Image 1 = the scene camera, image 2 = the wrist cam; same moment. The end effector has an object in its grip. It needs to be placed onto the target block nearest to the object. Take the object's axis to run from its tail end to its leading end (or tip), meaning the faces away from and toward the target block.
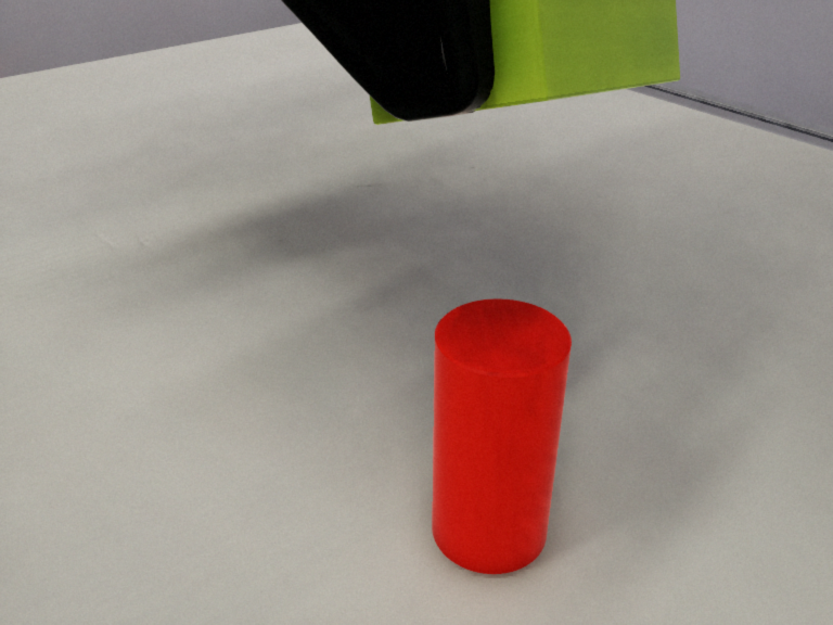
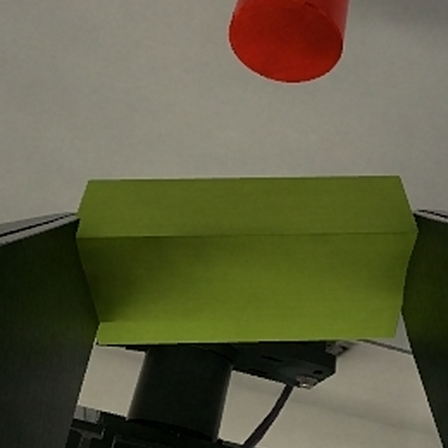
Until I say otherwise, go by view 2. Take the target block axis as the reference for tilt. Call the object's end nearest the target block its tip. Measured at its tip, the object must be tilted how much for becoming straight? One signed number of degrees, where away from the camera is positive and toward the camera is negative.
-19.0°
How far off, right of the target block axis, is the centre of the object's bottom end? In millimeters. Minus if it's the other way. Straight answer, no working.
1
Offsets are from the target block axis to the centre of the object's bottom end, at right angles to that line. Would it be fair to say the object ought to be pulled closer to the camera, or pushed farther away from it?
pulled
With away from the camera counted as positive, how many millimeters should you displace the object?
-4 mm
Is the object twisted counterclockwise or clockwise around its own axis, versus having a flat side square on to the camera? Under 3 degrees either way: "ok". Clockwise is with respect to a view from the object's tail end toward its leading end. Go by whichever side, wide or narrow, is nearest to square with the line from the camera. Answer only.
ok
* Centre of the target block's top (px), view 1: (502, 333)
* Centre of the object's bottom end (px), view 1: (542, 100)
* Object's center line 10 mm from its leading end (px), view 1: (535, 30)
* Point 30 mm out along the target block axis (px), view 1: (513, 178)
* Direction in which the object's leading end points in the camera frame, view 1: [0.14, 0.96, 0.24]
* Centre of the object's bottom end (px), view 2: (246, 233)
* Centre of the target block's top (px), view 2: (284, 44)
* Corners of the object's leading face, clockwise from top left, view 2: (87, 178), (400, 174), (381, 279), (111, 284)
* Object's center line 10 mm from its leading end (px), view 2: (246, 277)
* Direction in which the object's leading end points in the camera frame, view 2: [-0.03, -0.60, 0.80]
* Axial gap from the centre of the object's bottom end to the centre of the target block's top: 43 mm
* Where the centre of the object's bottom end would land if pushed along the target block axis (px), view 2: (284, 57)
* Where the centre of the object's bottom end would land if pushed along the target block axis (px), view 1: (521, 340)
